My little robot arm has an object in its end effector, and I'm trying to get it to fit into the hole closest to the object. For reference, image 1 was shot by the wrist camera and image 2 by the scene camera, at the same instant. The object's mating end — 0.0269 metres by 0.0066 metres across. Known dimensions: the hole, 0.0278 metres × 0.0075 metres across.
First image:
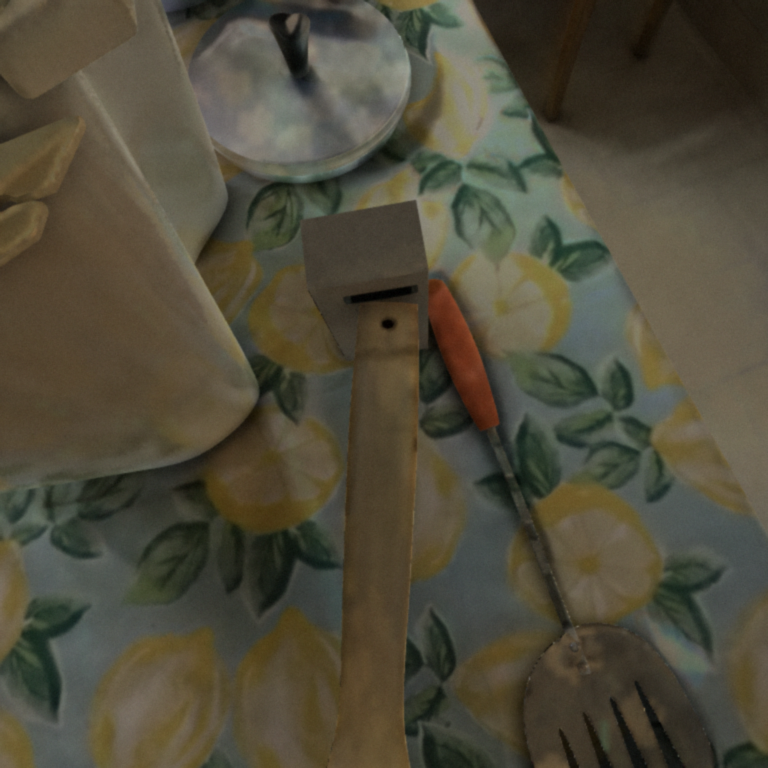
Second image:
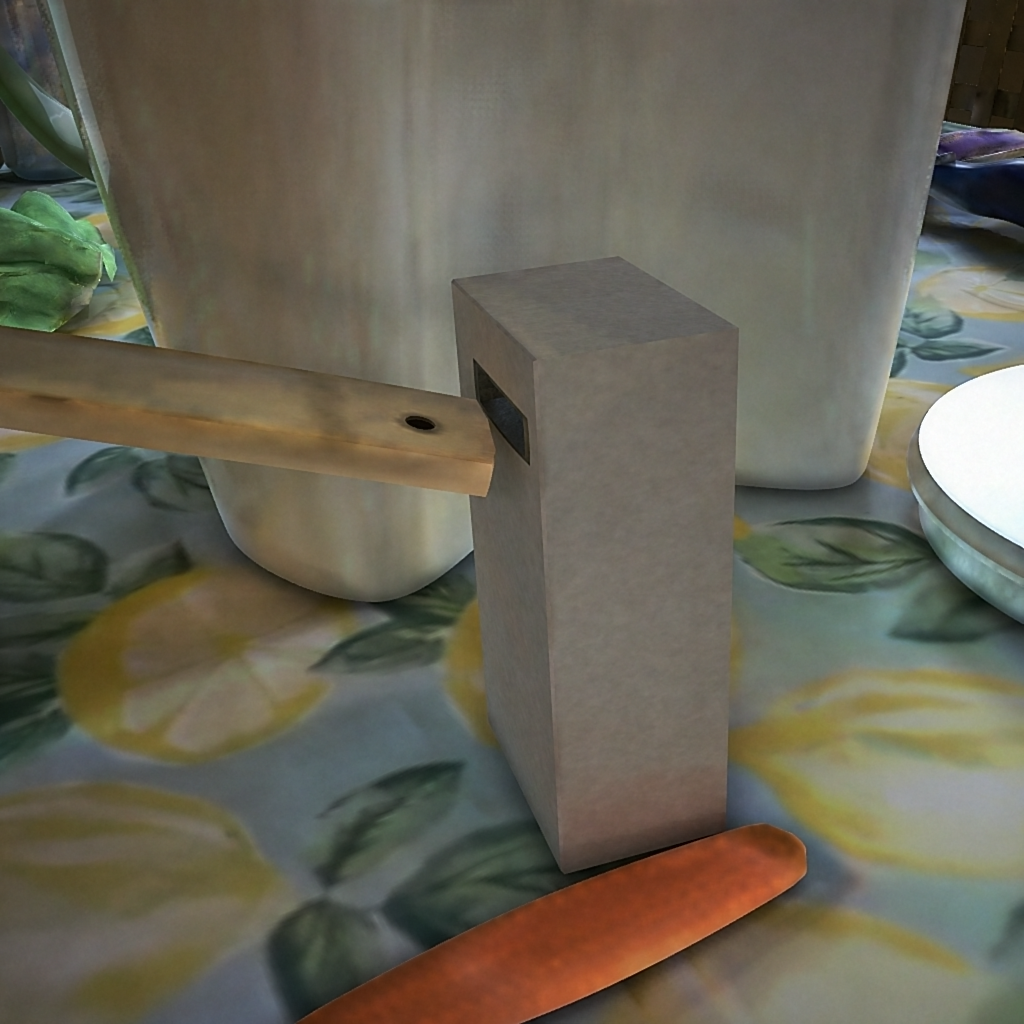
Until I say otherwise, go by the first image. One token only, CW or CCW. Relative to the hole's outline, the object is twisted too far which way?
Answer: CW
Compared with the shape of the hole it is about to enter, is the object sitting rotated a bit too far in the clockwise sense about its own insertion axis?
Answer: Yes
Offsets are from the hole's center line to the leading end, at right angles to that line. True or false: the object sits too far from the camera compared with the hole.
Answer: True
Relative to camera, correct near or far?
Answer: Near
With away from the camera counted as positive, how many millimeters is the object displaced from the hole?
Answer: 5.5 mm
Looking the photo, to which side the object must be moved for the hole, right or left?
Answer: Left
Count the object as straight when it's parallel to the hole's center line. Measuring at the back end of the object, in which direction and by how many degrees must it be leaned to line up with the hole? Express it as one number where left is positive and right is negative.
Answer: -8.4°
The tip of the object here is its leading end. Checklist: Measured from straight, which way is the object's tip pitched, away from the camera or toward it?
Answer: The tip is pitched 16.3° away from the camera.
